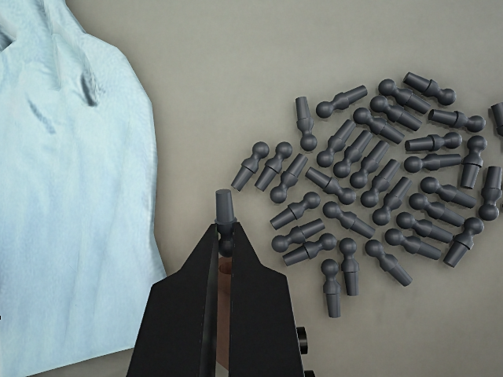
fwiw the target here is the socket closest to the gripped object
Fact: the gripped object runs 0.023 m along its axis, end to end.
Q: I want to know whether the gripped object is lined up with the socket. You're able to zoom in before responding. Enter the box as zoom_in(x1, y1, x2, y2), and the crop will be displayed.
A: zoom_in(160, 160, 310, 310)
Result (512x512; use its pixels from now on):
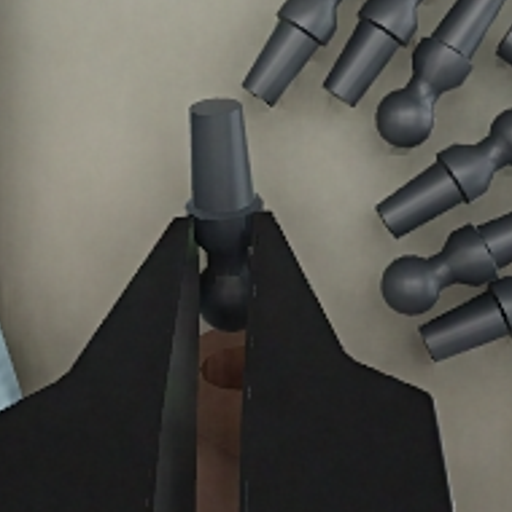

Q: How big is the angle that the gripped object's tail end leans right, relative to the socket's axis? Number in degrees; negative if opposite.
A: -1

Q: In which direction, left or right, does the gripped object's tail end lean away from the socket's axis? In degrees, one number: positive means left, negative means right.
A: 1
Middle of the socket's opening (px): (242, 367)
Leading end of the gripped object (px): (234, 327)
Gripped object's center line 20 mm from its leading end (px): (218, 137)
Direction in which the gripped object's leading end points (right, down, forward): [0.05, 0.94, 0.33]
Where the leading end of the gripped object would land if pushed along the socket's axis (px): (236, 369)
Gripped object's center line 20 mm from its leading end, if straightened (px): (223, 135)
